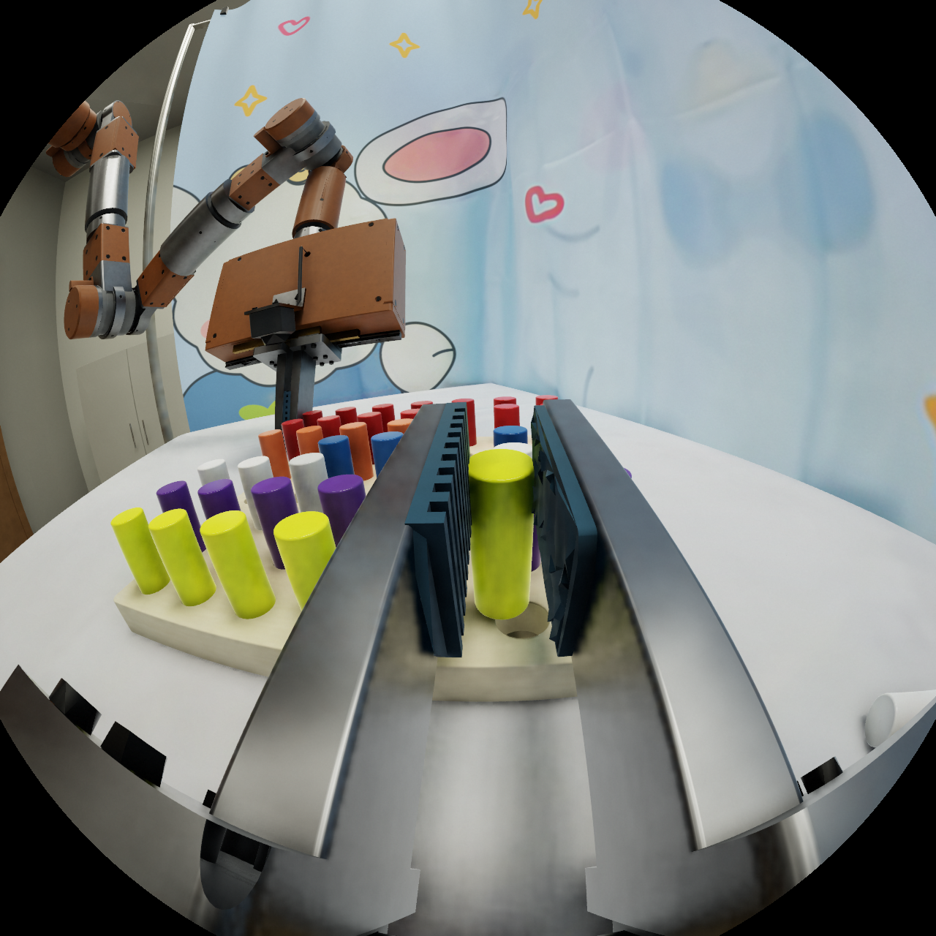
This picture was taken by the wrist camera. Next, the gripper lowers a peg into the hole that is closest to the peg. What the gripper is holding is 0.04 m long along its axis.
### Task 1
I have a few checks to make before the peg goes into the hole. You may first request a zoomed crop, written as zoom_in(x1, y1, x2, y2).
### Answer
zoom_in(310, 370, 640, 700)
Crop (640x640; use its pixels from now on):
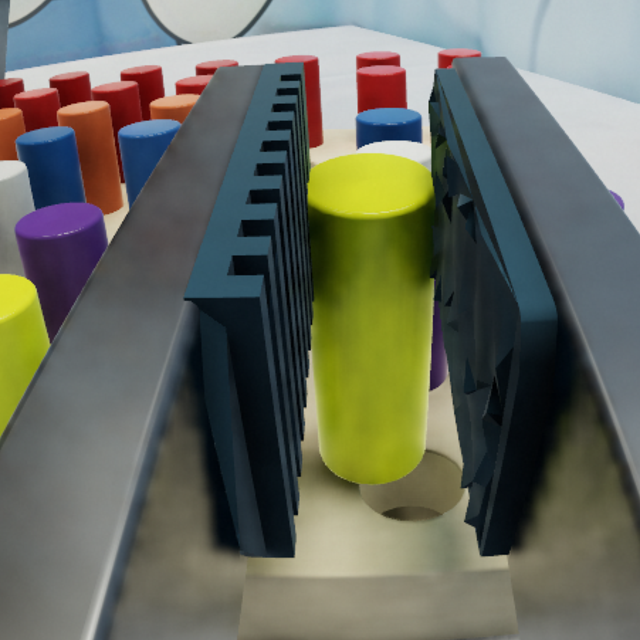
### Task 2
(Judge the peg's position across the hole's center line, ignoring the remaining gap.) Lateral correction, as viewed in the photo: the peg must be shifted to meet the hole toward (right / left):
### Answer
Right
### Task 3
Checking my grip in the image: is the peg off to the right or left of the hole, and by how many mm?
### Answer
Left, 5 mm
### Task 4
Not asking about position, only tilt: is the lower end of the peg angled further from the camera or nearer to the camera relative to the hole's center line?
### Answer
Further
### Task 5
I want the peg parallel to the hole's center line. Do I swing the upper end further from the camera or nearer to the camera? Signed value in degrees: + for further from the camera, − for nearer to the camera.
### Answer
7.4
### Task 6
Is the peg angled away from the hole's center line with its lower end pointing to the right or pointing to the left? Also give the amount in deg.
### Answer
Left, 0.7 degrees
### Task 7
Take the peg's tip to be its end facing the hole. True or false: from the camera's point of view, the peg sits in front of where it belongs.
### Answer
False
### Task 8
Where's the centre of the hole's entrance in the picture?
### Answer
[412, 481]
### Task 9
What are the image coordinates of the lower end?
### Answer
[372, 446]
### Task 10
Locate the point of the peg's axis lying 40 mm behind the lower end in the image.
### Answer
[367, 182]
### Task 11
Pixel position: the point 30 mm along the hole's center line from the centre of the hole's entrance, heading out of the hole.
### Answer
[415, 282]
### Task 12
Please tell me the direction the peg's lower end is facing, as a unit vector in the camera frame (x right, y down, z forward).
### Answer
[0.06, 0.88, 0.46]
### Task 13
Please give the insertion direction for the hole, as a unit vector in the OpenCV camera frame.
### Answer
[0.06, 0.94, 0.34]
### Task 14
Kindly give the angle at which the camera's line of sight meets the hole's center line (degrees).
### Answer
46.1 degrees
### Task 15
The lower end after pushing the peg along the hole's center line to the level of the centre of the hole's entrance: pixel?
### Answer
[372, 458]
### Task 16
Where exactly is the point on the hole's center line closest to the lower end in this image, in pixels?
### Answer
[412, 469]
